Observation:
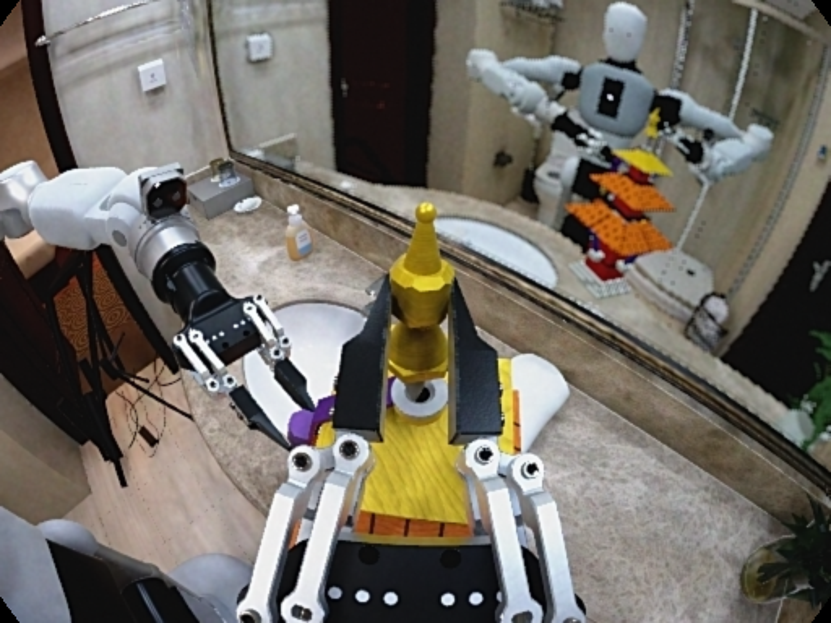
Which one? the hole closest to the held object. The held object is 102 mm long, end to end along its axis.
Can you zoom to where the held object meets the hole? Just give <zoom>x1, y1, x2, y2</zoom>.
<zoom>330, 340, 500, 510</zoom>
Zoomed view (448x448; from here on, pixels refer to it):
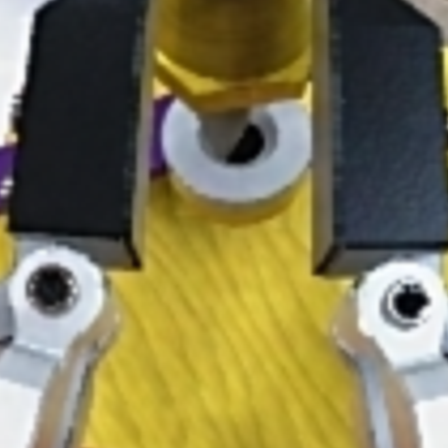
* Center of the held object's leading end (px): (221, 151)
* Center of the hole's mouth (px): (238, 134)
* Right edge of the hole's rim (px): (275, 135)
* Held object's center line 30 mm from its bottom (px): (228, 48)
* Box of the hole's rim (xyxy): [200, 103, 275, 166]
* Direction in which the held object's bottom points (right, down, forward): [-0.04, 0.76, 0.65]
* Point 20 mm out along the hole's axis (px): (241, 73)
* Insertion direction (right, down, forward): [-0.02, 0.71, 0.70]
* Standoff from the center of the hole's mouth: 0.7 mm
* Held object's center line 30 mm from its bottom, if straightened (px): (224, 57)
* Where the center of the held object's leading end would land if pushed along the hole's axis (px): (221, 153)
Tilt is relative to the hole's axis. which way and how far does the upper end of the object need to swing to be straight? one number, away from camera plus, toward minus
-4°
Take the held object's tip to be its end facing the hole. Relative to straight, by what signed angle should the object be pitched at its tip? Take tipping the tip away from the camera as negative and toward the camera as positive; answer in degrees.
-4°
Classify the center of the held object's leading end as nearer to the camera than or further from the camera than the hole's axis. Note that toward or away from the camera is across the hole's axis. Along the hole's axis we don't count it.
Nearer
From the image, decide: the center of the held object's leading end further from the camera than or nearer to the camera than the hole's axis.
Nearer
